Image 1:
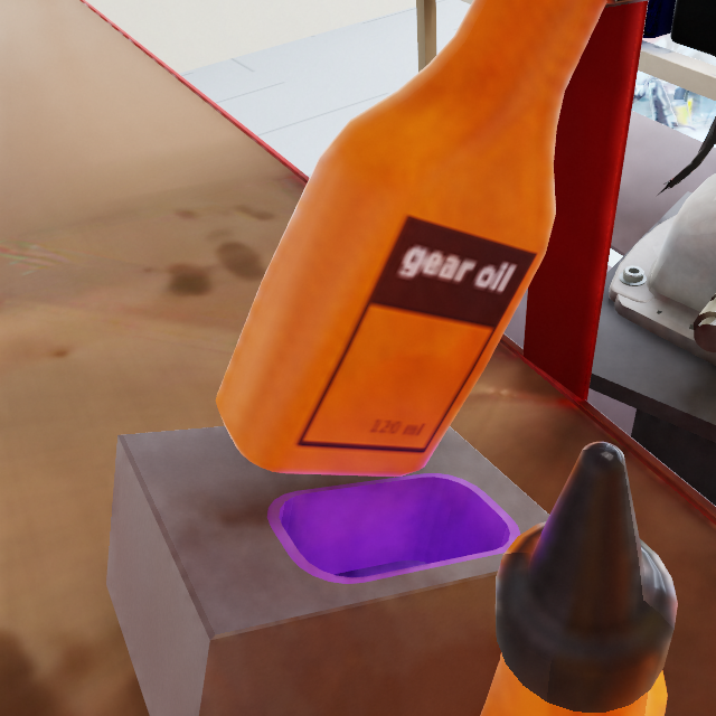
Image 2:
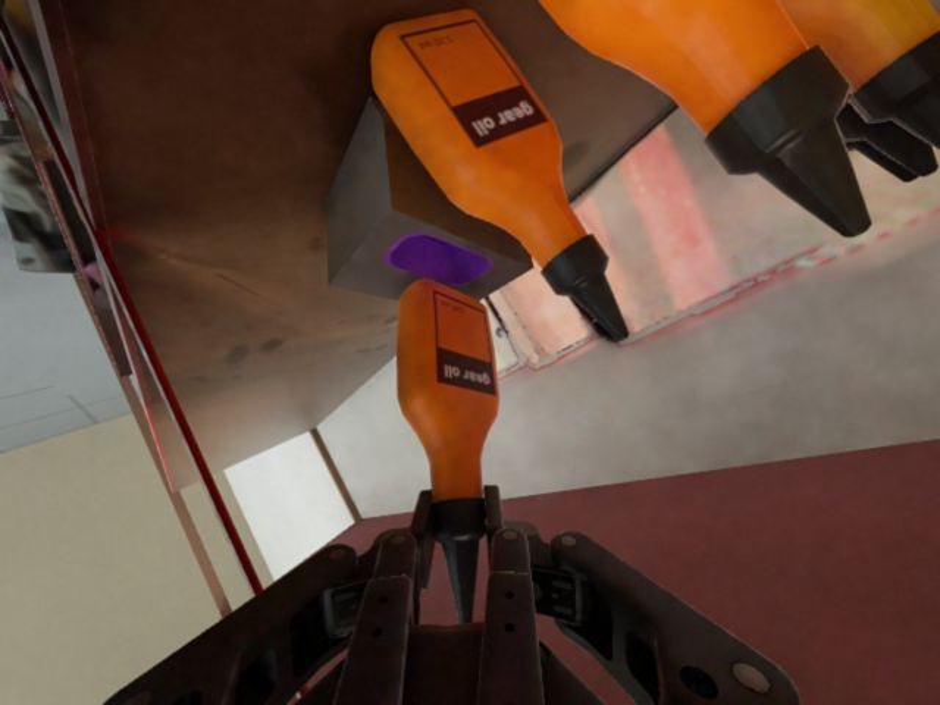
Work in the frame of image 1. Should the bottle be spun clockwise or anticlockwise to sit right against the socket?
clockwise
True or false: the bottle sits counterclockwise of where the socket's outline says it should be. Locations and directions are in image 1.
True.
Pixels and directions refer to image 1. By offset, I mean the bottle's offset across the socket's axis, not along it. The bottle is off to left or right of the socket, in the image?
Left
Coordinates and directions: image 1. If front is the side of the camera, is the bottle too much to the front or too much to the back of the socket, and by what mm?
Too much to the back, 7.4 mm.
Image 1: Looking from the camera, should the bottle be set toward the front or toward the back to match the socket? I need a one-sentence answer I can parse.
It should be set toward the front.
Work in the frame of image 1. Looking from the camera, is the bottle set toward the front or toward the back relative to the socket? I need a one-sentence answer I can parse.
It is set toward the back.
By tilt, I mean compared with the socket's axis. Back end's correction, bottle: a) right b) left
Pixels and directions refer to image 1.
b
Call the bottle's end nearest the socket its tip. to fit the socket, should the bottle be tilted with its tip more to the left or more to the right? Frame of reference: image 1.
right
